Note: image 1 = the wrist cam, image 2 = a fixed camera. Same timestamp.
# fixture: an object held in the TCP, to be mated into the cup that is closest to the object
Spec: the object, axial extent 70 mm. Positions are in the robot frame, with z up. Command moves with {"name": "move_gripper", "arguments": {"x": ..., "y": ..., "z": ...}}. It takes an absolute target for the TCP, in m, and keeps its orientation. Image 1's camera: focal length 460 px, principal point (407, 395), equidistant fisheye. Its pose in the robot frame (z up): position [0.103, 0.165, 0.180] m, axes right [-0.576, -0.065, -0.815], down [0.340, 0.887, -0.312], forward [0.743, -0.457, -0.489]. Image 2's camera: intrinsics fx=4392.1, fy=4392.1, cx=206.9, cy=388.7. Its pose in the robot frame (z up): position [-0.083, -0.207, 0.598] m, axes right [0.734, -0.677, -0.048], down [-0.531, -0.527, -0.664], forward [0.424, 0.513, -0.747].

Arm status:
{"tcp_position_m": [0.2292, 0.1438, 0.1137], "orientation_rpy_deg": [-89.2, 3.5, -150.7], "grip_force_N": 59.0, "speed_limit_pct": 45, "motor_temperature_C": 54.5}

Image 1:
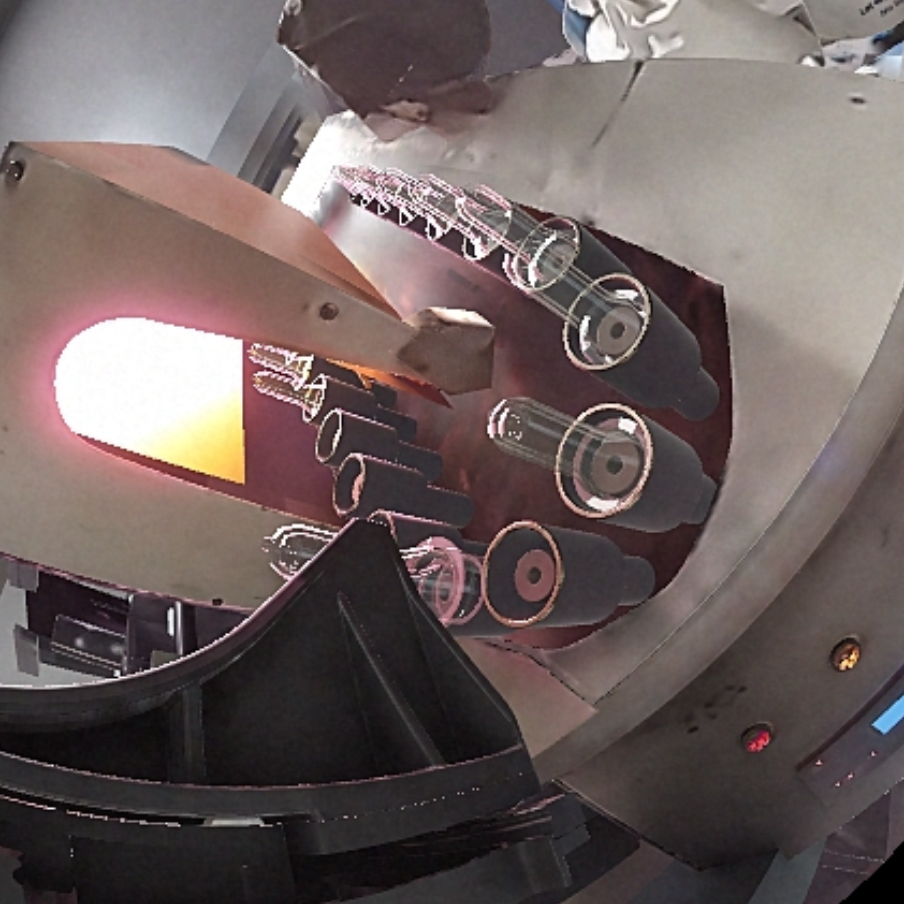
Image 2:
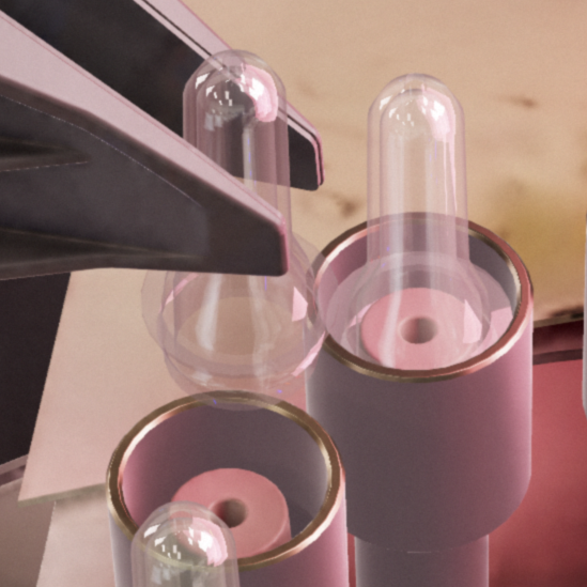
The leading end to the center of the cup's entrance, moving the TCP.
{"name": "move_gripper", "arguments": {"x": 0.2191, "y": 0.1381, "z": 0.0950}}
